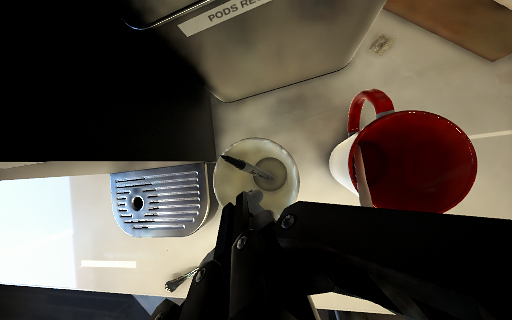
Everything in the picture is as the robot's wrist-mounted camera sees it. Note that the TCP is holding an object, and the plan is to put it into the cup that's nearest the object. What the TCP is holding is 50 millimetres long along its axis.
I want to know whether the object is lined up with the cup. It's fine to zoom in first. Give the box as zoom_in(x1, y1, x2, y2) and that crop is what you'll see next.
zoom_in(160, 110, 330, 280)
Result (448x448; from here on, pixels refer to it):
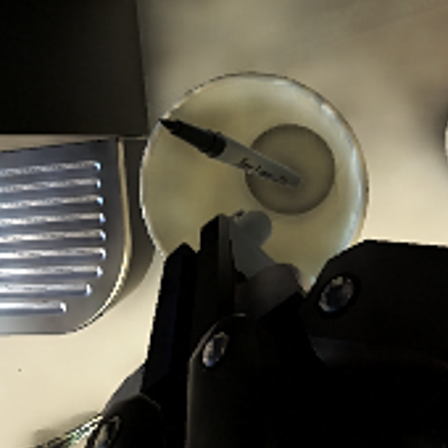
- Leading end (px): (255,227)
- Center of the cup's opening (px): (246,188)
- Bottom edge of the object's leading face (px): (254,245)
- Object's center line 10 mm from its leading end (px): (248,233)
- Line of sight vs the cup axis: 16°
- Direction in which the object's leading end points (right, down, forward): [0.20, 0.06, 0.98]
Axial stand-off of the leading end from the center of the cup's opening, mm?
Can't tell exactly at this size: about 3 to 20 mm. A closer look would help.
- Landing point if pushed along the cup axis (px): (263,219)
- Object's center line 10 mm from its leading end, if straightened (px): (248,234)
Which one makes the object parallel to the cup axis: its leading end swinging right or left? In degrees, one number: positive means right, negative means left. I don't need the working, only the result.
1
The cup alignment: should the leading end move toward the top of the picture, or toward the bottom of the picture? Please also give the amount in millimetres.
Up, 11.4 mm
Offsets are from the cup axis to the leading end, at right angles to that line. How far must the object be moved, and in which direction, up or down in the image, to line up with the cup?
11.4 mm up
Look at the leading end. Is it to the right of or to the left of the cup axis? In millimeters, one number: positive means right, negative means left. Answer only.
6.7
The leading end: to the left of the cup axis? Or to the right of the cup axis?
Right
